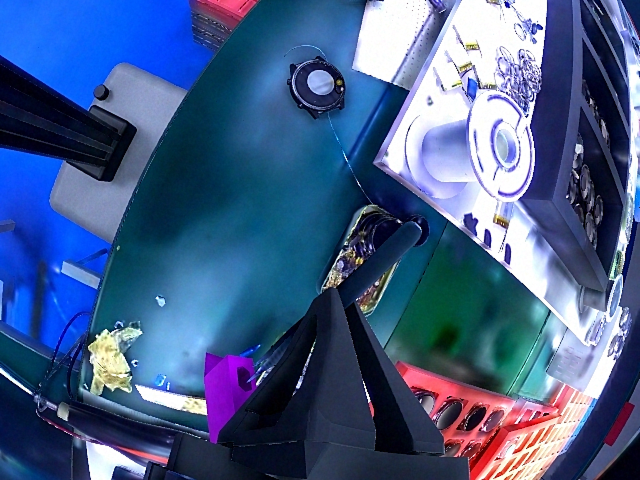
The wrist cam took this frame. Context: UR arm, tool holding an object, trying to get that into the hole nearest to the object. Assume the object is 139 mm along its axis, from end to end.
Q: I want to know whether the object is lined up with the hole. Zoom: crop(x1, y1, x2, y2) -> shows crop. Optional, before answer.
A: crop(190, 320, 290, 420)
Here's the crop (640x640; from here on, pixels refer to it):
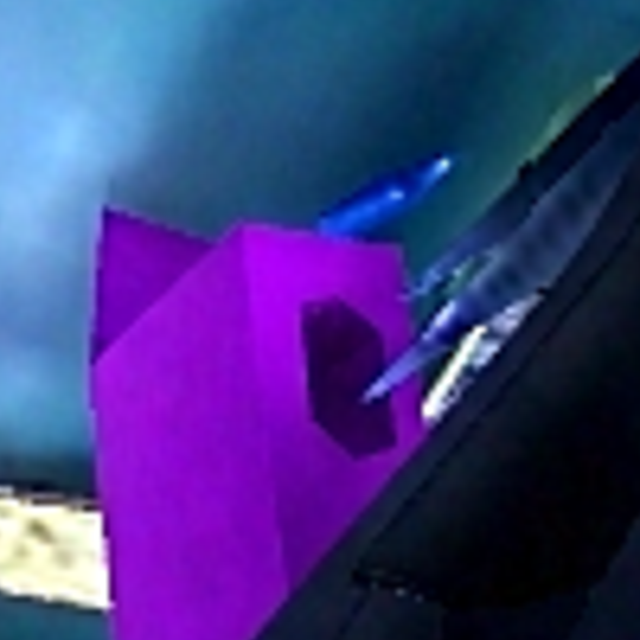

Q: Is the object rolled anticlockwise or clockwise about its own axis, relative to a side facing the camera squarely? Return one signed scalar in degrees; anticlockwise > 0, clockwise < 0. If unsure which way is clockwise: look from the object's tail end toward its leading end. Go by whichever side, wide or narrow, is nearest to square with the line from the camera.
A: 24

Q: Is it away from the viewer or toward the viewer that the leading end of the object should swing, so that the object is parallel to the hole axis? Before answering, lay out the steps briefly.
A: Leading end at [383, 348]
30 mm back along its center line: [530, 229]
If it were straight, that would be at [539, 227]
The difference has a component of 8.7 px toward the viewer
At about 7.89 px/mm, that's 8.7 / 7.89 = 1.1 mm
Its tail end leans asin(1.1 / 30) = 2° that way, so its leading end points away from the viewer
Final answer: Toward

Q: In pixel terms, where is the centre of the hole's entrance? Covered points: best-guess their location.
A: [347, 376]

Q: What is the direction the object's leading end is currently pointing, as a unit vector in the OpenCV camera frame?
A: [-0.60, 0.66, 0.45]

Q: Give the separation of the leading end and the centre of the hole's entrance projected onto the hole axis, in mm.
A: 5.6 mm

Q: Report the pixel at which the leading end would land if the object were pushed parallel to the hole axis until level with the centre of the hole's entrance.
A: [358, 368]
